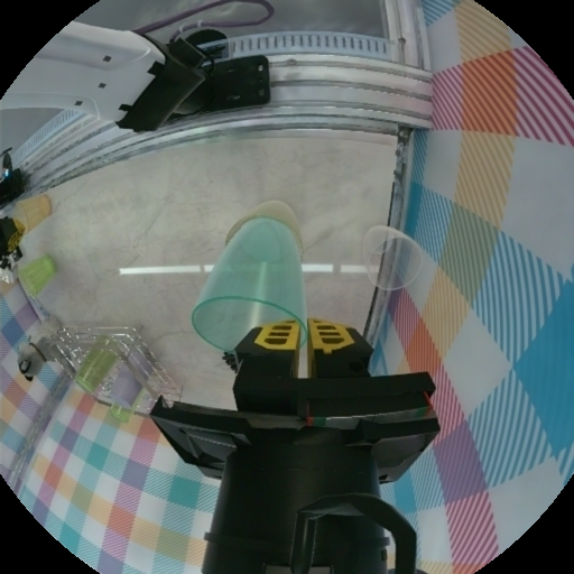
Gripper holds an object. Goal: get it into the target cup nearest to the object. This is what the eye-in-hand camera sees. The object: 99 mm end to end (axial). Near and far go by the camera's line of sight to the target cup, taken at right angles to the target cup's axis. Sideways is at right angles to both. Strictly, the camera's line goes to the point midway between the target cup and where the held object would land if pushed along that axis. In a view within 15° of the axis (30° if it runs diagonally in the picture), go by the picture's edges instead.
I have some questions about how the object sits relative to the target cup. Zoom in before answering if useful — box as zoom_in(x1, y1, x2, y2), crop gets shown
zoom_in(130, 100, 350, 320)
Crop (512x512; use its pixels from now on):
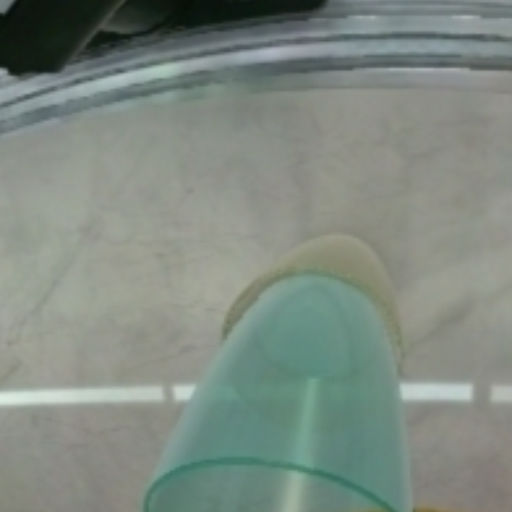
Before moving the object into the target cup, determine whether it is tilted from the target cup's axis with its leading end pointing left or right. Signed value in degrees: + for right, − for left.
-5
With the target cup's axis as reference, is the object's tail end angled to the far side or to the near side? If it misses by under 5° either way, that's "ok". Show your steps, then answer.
If it were straight, the object would be seen about 24° from end-on
It's seen about 39° from end-on
Its tail end leans 39 - 24 = 15° to the far side, so its leading end points to the near side
Answer: Far side
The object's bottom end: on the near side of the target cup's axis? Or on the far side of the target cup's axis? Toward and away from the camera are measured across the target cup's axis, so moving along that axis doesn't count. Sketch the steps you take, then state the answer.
Leading end at [317, 326], target cup at [309, 356]
Gap along the axis ≈ 8.8 mm
Pushed straight in, it lands at [320, 318]
Its miss has a component of 39.0 px to the near side
Scale that way ≈ 2.17 px/mm
Offset = 39.0 / 2.17 = 18.0 mm
Answer: Near side
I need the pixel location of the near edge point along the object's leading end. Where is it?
[338, 275]
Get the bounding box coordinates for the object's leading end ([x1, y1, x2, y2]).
[253, 271, 383, 374]
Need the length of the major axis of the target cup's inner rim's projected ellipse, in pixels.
176 px
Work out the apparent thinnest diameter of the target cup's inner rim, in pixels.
158 px
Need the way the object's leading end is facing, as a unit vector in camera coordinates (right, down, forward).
[0.06, -0.76, 0.65]
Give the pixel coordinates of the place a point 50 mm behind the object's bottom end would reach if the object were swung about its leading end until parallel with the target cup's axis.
[296, 386]
